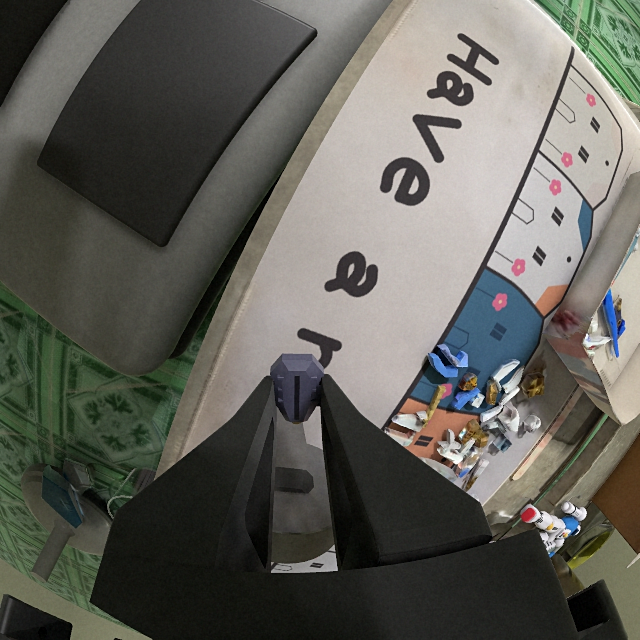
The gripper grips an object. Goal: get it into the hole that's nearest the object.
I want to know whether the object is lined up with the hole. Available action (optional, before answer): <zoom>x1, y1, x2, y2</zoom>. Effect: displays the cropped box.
<zoom>150, 310, 370, 530</zoom>
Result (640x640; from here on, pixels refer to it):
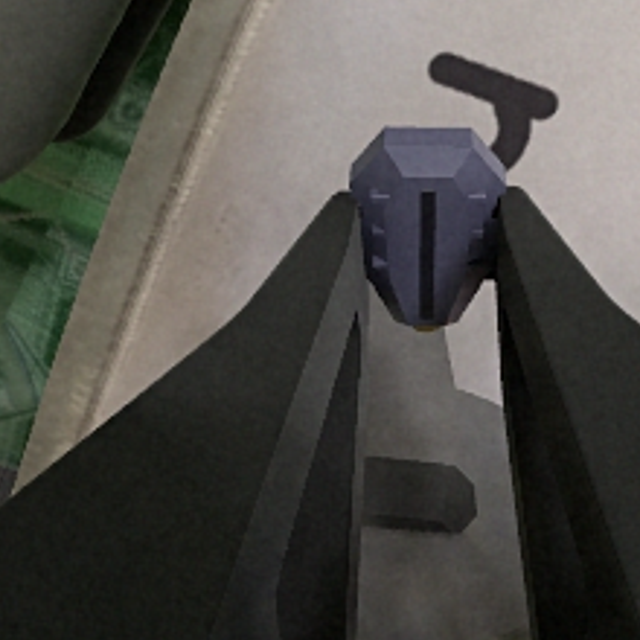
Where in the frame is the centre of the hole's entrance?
(402, 493)
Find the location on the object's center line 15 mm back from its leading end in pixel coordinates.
(427, 230)
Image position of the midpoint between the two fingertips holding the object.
(429, 226)
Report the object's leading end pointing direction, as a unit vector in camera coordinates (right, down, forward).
[-0.05, 0.89, 0.45]
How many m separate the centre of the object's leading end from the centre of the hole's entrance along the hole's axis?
0.0346 m
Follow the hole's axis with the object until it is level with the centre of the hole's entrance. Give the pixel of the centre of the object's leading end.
(392, 500)
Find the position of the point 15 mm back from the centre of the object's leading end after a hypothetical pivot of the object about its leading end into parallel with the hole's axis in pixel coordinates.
(444, 221)
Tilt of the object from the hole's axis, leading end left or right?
Right
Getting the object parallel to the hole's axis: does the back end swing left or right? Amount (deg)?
7° right
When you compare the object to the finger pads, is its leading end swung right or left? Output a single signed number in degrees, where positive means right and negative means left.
-2
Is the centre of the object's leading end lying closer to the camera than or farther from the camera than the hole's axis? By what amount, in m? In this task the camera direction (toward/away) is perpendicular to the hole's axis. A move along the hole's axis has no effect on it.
0.0020 m closer
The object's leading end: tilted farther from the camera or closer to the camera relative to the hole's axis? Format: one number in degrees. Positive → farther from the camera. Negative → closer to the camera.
10
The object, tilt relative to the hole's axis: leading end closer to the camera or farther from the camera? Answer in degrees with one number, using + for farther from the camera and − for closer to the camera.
10
